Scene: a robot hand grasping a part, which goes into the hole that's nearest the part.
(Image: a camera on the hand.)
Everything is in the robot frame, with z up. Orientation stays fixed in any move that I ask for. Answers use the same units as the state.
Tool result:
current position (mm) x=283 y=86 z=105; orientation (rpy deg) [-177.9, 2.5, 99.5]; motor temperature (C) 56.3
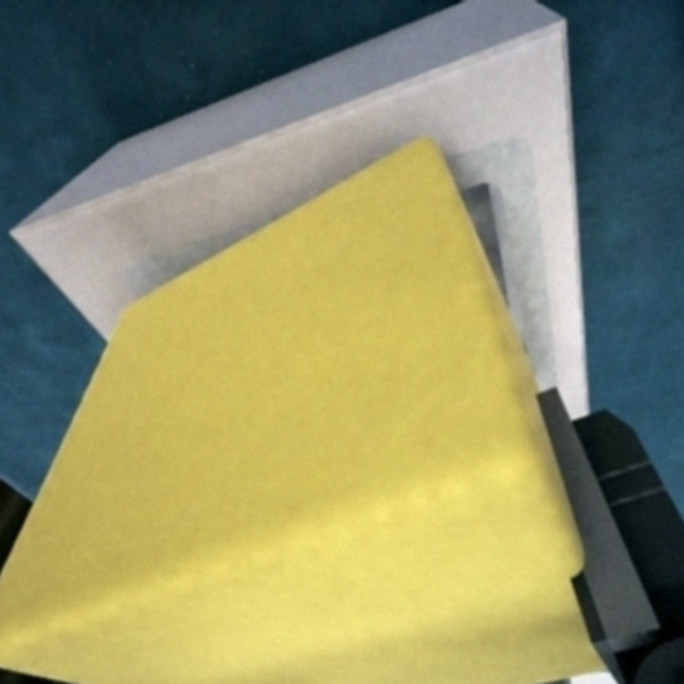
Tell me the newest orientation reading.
[-177.9, 2.5, 99.5]
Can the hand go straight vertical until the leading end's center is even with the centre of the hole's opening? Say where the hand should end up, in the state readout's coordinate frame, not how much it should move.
x=283 y=86 z=100
